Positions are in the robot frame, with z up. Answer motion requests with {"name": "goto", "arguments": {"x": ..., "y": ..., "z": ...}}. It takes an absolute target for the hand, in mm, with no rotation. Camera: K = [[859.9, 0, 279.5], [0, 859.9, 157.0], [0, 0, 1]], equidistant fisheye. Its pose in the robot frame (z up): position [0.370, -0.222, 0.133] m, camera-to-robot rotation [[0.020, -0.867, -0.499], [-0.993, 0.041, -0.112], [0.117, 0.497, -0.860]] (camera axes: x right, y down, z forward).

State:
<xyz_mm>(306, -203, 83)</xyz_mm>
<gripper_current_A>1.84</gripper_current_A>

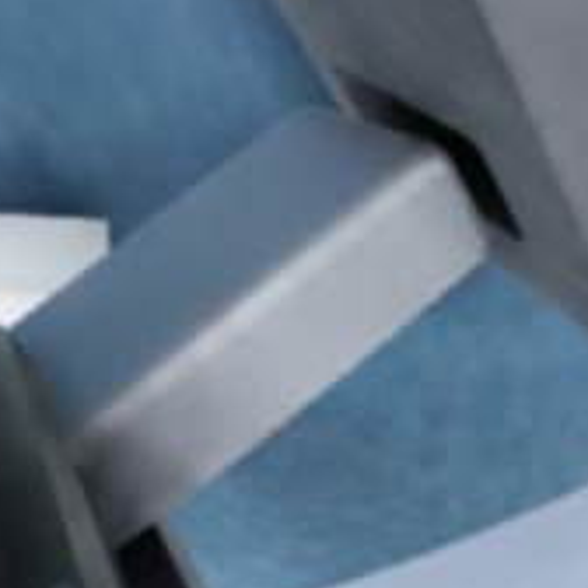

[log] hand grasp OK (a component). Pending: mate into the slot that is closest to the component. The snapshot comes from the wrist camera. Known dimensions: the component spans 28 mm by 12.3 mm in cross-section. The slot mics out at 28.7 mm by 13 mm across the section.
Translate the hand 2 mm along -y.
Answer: {"name": "goto", "arguments": {"x": 306, "y": -205, "z": 83}}
